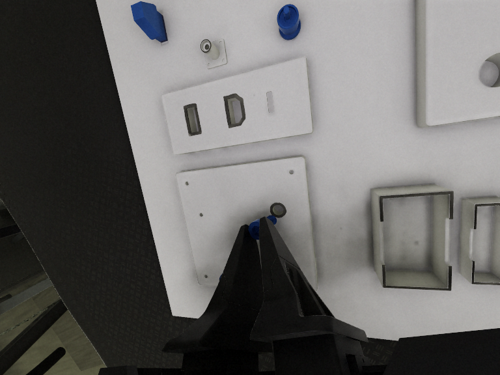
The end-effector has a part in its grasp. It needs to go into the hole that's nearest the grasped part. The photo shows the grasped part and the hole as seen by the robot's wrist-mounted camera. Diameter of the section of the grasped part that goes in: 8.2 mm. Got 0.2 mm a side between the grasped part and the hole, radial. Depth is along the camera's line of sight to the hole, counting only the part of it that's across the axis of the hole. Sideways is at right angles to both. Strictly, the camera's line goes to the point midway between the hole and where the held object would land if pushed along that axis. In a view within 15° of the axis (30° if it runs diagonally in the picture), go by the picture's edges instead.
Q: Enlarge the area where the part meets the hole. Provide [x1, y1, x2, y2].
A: [200, 170, 300, 270]
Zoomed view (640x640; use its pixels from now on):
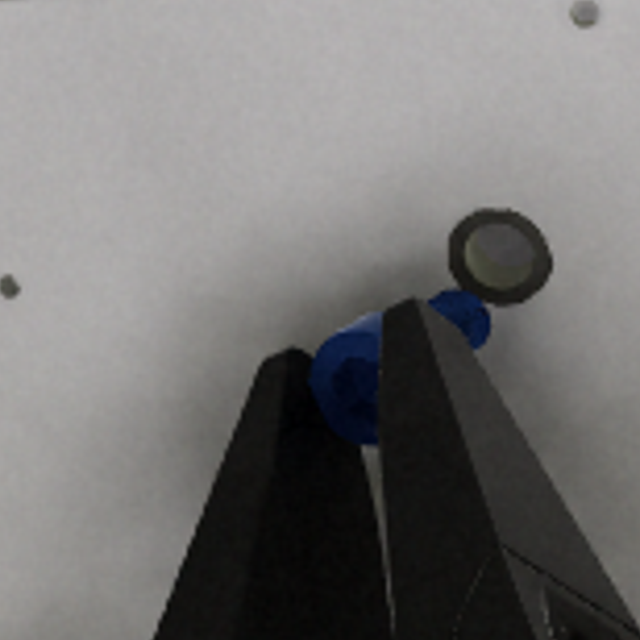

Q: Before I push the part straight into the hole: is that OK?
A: Not yet. Swing the part's rear end 12° to the right, pivoting on its leading end. Move the part 1 mm to the right and 9 mm nearer to the camera. Then guide it straight in.

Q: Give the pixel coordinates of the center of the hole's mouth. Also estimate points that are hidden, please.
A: (498, 257)

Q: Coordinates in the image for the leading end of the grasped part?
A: (460, 320)

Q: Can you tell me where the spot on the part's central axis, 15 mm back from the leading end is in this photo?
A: (411, 354)

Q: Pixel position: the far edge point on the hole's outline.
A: (483, 287)

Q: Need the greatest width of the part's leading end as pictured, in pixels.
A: 68

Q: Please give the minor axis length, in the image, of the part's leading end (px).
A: 59

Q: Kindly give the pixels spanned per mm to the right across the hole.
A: 8.2

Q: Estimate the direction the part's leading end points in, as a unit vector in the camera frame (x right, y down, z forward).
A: [0.46, -0.13, 0.88]

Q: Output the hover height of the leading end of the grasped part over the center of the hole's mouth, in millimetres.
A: 2

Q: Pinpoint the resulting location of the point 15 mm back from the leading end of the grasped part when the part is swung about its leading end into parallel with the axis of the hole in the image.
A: (436, 367)

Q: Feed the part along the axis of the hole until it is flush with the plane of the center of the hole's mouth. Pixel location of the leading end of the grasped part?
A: (463, 314)
